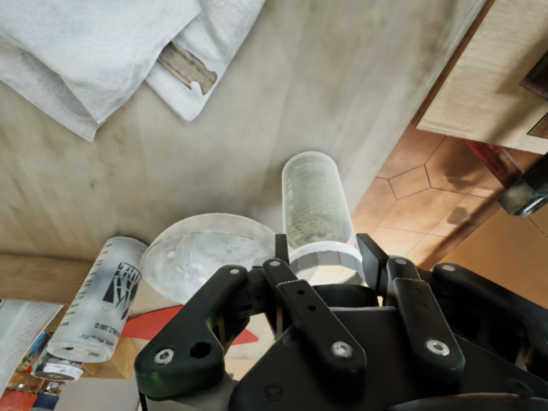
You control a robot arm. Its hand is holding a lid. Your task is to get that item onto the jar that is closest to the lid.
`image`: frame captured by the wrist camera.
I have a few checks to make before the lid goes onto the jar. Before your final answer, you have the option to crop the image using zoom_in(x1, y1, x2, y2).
zoom_in(260, 210, 390, 340)
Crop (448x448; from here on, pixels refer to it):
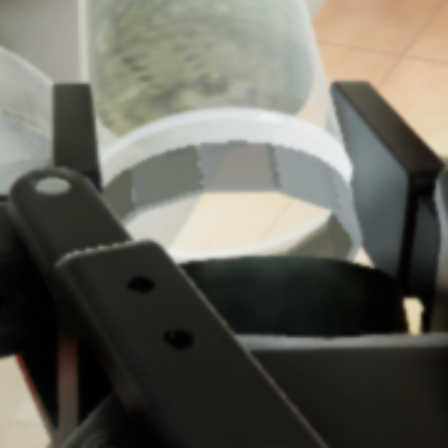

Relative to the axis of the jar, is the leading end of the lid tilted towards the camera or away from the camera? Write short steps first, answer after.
If it were straight, the lid would be seen about 65° from end-on
It's seen about 77° from end-on
Its tail end leans 77 - 65 = 12° away from the camera, so its leading end points towards the camera
Answer: Towards

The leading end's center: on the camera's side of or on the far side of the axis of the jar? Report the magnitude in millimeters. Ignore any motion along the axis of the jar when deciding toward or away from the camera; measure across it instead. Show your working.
Leading end at (235, 301), jar at (224, 259)
Gap along the axis ≈ 7.8 mm
Pushed straight on, it lands at (229, 257)
Its miss has a component of 1.6 px towards the camera
Scale that way ≈ 2.96 px/mm
Offset = 1.6 / 2.96 = 0.5 mm
Answer: Camera's side, 0.5 mm

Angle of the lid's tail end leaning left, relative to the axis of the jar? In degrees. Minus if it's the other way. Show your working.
Leading end at (235, 301)
10 mm back along its center line: (243, 368)
If it were straight, that would be at (245, 364)
The difference has a component of 2.0 px left
At about 6.62 px/mm, that's 2.0 / 6.62 = 0.3 mm
Its tail end leans asin(0.3 / 10) = 2° that way, so its leading end points right
Answer: 2

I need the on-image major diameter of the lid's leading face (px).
321 px

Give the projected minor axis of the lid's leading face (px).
80 px

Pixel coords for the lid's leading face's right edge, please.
(400, 291)

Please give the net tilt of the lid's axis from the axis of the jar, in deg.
12°
